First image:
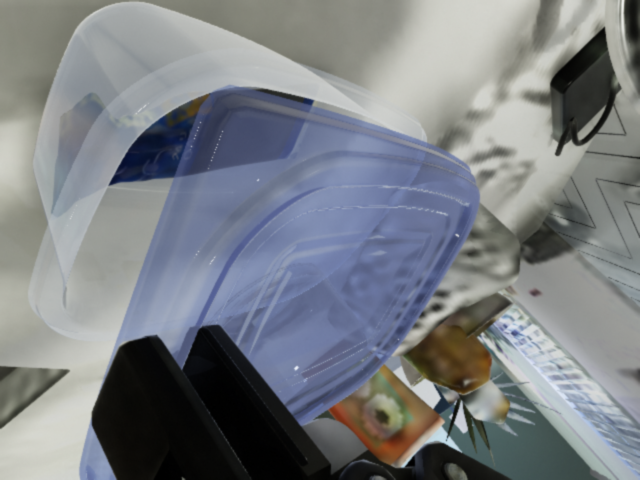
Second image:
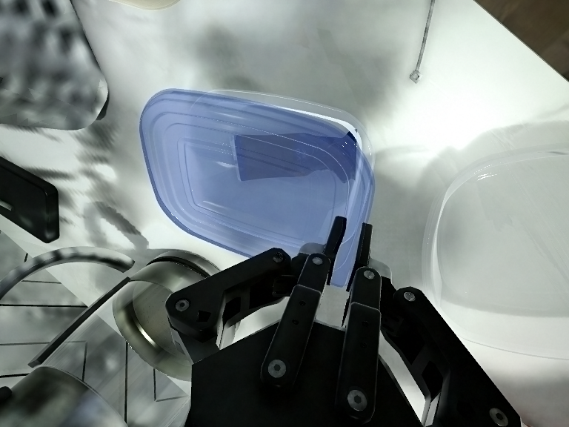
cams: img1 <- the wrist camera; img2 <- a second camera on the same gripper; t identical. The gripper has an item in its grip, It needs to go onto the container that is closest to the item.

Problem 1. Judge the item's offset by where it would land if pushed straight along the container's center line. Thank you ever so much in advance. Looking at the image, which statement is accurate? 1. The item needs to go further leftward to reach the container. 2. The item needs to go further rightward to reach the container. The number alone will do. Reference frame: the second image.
1

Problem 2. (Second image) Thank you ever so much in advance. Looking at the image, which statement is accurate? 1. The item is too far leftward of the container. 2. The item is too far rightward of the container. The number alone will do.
2

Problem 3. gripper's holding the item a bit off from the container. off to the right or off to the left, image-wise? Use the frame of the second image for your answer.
to the right

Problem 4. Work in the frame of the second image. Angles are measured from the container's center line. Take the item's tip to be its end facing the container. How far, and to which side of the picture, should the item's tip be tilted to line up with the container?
2.9° to the left

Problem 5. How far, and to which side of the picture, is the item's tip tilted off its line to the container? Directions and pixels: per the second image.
2.9° to the right

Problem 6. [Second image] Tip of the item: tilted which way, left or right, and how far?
2.9° to the right

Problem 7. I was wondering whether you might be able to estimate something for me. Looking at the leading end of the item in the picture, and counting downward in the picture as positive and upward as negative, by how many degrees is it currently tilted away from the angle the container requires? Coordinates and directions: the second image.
-12.8°

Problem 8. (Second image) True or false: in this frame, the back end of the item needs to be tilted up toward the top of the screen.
True
